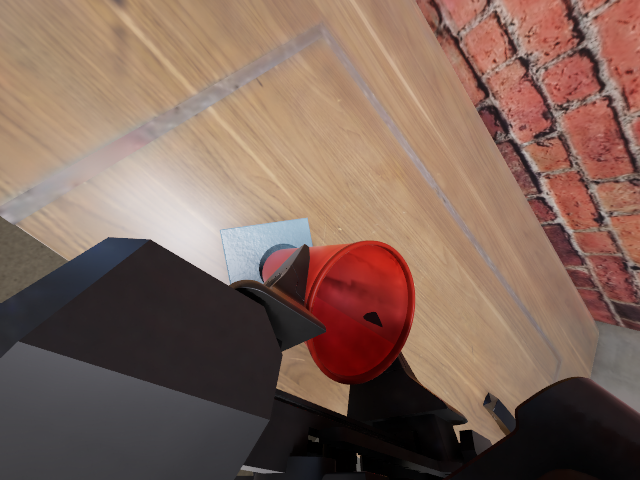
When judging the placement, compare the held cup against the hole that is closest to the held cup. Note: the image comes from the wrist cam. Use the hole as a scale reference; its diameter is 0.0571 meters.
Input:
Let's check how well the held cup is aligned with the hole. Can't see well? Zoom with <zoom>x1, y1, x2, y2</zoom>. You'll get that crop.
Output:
<zoom>210, 170, 400, 360</zoom>
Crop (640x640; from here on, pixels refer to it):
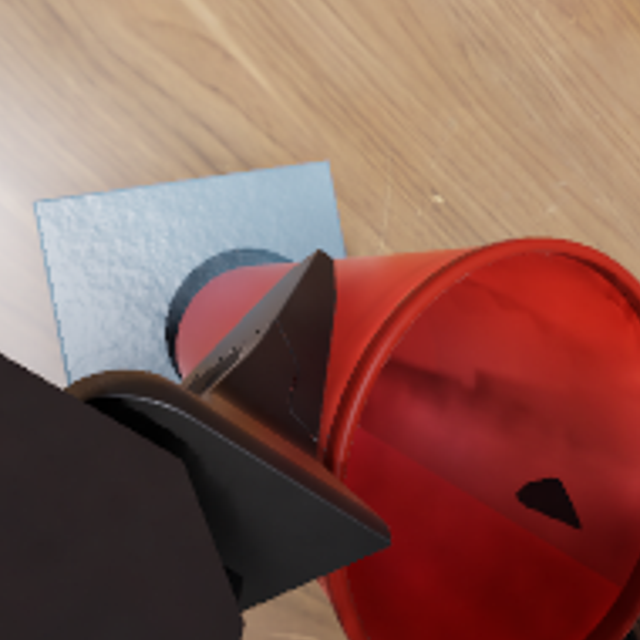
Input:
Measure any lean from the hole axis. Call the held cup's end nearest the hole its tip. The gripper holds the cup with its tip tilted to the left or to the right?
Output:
The tip is tilted to the left.
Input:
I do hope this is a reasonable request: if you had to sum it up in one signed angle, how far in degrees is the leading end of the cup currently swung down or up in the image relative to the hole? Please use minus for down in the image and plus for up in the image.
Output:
+4°
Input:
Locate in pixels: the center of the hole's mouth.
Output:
(249, 328)
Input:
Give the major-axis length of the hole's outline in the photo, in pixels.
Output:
166
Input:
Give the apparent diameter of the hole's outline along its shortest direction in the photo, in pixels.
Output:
158
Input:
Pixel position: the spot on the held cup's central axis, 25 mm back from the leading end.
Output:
(279, 353)
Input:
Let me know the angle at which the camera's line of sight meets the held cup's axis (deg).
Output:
21
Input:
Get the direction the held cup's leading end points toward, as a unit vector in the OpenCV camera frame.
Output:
[-0.49, -0.01, 0.87]
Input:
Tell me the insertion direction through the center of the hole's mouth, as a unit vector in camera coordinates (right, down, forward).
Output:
[-0.39, 0.06, 0.92]
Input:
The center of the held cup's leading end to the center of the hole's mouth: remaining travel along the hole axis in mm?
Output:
Can't tell exactly when looking along the axis: roughly 0 to 20 mm. A side view would help.
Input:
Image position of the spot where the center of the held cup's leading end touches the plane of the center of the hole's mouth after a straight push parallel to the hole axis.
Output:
(246, 338)
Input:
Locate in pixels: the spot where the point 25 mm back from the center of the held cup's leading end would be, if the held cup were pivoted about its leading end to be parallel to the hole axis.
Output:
(271, 348)
